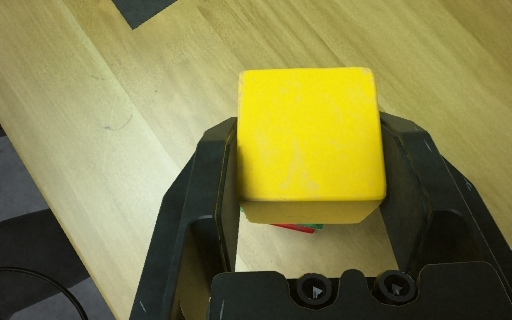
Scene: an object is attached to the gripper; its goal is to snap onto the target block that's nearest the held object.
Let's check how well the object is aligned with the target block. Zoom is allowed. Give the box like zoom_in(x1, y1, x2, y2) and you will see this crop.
zoom_in(200, 60, 440, 300)
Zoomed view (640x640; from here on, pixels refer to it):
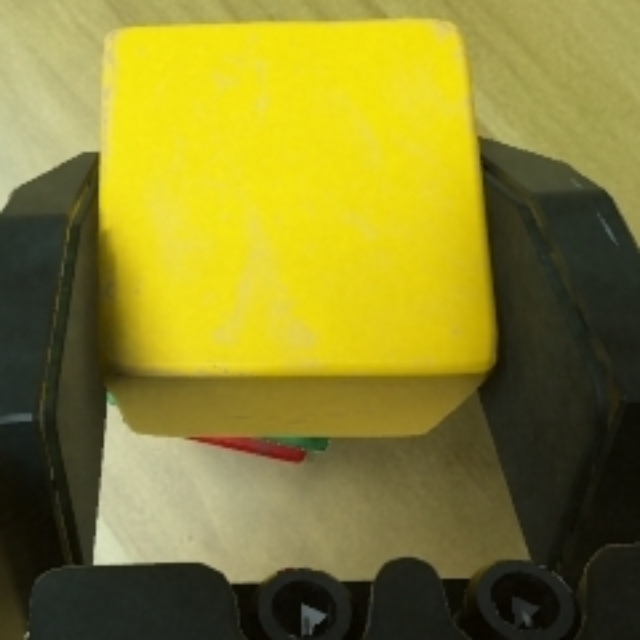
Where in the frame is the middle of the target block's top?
(238, 316)
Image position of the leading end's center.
(271, 296)
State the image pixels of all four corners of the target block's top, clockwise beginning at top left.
(152, 184), (374, 229), (329, 455), (101, 403)
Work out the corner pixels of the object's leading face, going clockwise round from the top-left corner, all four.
(131, 169), (404, 163), (427, 437), (128, 439)
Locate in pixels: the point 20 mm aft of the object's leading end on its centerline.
(279, 249)
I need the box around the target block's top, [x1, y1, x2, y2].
[101, 184, 374, 455]
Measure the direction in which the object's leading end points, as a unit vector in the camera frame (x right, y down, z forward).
[0.07, 0.32, 0.95]
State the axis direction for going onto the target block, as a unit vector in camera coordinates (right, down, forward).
[0.09, 0.17, 0.98]
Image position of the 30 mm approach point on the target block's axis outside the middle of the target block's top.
(237, 291)
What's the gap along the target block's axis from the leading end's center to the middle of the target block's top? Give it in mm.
Hard to tell from nearly end-on: probably 25 to 44 mm. A look from the side would settle it.
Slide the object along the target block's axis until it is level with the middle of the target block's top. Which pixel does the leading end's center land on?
(265, 323)
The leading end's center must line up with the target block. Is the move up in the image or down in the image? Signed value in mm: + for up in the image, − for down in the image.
1.4
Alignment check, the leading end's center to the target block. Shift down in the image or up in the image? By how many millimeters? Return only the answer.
1.4 mm up
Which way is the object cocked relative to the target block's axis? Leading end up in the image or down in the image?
down
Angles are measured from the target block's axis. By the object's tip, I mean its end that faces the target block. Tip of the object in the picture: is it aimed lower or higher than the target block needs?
lower
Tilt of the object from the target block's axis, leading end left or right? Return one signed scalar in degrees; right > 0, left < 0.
-1.2
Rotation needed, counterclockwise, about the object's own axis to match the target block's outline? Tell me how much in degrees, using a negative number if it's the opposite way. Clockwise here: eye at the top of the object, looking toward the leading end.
-13.3
